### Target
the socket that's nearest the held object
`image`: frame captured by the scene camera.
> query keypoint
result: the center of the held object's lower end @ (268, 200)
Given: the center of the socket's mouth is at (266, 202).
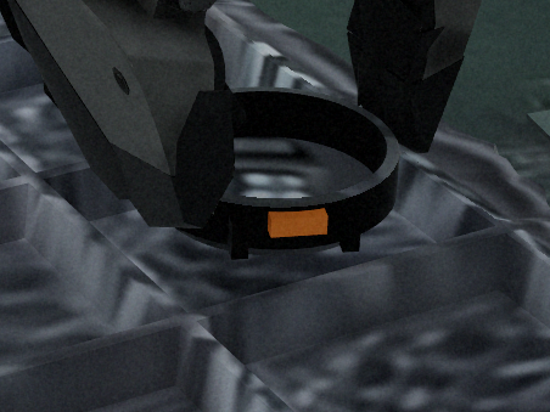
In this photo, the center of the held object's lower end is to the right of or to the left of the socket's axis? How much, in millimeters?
right, 0.3 mm
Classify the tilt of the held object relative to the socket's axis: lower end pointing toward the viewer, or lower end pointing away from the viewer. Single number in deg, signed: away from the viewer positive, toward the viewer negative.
-0.2
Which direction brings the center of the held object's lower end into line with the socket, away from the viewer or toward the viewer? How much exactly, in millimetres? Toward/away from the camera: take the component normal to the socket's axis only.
away, 6.7 mm
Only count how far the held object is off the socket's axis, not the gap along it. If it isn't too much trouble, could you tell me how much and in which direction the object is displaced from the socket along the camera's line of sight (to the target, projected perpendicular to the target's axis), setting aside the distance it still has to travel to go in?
6.7 mm toward the camera
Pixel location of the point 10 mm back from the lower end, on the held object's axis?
(270, 152)
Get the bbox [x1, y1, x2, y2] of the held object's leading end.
[149, 145, 387, 259]
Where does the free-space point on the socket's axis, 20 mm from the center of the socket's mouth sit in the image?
(270, 107)
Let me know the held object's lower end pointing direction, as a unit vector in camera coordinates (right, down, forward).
[-0.02, 0.89, 0.46]
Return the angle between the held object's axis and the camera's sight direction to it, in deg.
61.3°
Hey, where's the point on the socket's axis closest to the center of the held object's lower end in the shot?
(267, 182)
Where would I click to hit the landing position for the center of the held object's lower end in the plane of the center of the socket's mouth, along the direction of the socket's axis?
(267, 220)
